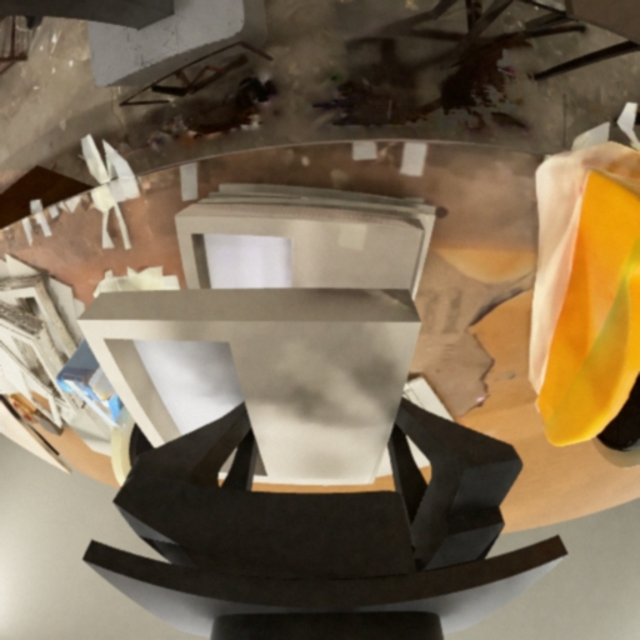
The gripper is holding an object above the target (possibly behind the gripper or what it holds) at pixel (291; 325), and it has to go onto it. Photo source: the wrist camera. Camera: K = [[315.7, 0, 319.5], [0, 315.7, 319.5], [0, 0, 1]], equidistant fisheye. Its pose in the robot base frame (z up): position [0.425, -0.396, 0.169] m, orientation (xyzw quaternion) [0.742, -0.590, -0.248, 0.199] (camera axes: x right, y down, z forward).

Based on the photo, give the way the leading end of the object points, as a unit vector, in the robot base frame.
[0.00, 0.12, -0.99]
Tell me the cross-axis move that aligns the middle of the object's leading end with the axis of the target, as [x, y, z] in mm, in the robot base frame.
[12.4, -6.6, 0.0]
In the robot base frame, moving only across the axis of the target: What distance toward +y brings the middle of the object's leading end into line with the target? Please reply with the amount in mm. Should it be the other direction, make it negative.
-6.6
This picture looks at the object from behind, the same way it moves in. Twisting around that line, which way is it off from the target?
Counterclockwise.
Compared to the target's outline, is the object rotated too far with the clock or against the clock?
against
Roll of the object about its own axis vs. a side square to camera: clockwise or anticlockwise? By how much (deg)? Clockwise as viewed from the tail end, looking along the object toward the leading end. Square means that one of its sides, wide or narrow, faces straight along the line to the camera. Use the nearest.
anticlockwise, 15 deg
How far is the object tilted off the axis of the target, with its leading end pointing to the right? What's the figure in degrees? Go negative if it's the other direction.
-7
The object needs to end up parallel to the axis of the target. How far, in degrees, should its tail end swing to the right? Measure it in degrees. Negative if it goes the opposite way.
-7
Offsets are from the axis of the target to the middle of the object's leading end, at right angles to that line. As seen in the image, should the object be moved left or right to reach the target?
Right
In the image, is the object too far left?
Yes
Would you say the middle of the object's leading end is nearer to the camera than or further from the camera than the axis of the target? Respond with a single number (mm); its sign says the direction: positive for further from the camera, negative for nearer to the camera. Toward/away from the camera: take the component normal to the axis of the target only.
13.2
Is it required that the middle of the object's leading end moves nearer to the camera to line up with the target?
yes
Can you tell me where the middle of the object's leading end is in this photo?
x=256, y=396
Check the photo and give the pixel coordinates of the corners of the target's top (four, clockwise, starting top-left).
x=173, y=214, x=427, y=231, x=383, y=407, x=210, y=383
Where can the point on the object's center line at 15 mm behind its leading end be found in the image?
x=252, y=422
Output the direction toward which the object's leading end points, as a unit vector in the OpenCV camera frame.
[0.01, -0.61, 0.79]
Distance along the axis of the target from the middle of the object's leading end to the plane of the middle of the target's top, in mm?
41.9 mm
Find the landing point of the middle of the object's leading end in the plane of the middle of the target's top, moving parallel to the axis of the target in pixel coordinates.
x=277, y=339
